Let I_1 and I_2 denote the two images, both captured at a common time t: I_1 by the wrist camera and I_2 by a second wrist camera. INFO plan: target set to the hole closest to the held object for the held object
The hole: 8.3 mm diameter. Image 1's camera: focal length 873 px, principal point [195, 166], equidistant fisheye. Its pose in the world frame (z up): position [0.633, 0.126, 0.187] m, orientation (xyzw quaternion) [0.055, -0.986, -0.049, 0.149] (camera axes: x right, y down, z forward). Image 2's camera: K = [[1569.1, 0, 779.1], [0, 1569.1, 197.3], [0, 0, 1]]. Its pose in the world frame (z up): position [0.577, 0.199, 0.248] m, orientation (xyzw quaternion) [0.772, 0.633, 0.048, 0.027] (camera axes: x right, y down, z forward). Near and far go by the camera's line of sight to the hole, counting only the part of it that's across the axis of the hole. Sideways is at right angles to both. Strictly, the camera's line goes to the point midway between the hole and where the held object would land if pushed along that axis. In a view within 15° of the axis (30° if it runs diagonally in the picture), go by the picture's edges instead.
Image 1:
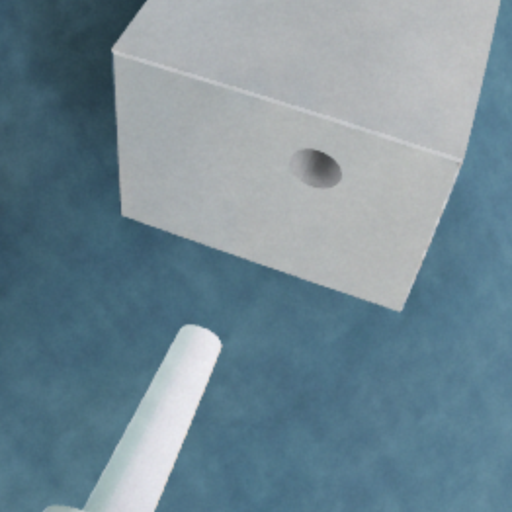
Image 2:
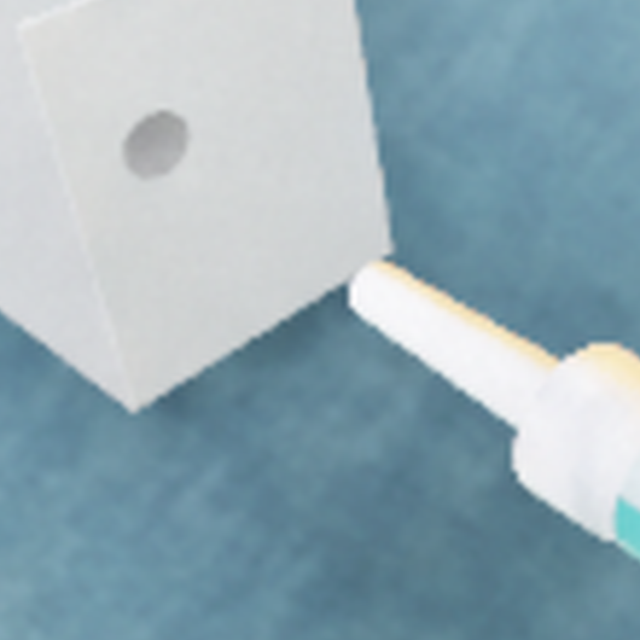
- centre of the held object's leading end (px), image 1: [200, 338]
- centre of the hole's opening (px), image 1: [315, 169]
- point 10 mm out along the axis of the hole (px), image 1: [294, 217]
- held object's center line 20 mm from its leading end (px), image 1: [140, 466]
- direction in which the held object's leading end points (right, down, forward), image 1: [0.37, -0.69, 0.62]
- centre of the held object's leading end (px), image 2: [371, 287]
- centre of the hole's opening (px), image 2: [156, 145]
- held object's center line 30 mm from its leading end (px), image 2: [573, 416]
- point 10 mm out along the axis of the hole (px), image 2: [211, 178]
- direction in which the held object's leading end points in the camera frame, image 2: [-0.78, -0.39, 0.50]
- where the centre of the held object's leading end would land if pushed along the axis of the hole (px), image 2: [189, 173]
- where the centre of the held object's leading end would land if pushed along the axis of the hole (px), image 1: [278, 170]
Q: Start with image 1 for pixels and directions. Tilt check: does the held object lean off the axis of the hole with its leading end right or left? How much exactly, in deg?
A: left, 0.3°
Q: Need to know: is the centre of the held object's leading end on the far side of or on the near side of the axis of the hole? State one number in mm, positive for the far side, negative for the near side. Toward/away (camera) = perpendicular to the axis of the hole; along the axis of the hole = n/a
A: 4
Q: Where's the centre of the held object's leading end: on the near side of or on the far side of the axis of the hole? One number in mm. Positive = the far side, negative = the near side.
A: 4
